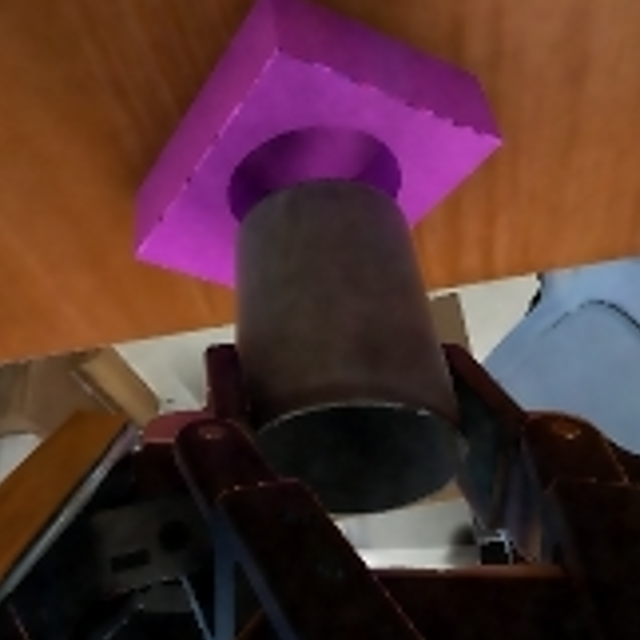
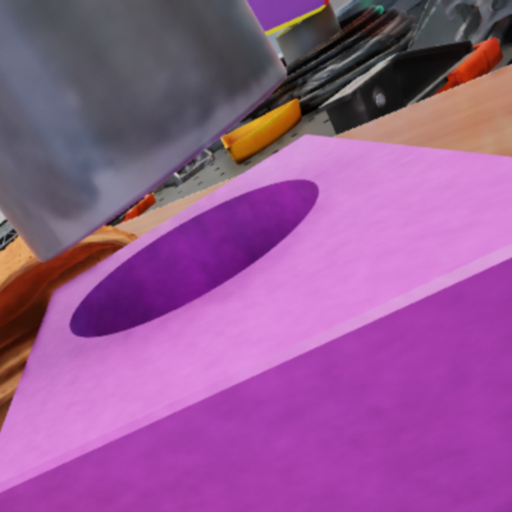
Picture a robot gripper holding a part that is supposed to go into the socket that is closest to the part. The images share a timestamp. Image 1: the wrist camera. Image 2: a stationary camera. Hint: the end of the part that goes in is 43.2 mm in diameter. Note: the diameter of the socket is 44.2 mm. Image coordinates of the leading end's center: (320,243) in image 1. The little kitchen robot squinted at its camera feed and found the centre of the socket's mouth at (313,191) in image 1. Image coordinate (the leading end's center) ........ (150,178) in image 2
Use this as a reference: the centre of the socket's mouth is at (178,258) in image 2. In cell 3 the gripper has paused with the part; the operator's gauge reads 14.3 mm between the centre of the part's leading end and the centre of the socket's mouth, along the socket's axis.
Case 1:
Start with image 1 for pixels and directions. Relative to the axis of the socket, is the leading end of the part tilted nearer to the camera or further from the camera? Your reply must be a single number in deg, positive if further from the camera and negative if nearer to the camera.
5
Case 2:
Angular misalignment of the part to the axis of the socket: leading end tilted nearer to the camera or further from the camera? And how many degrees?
Further, 5°
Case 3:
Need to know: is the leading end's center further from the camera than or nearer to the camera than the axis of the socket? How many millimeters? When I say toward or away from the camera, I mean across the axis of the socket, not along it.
Further, 4 mm
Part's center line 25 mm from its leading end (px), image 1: (331,319)
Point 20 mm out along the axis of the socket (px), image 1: (322,250)
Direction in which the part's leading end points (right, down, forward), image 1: [0.05, -0.71, 0.70]
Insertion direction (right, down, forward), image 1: [0.01, -0.77, 0.64]
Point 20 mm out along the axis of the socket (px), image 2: (118,153)
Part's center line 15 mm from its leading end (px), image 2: (94,94)
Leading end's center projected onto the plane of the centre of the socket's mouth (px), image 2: (194,255)
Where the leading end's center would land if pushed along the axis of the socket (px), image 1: (314,201)
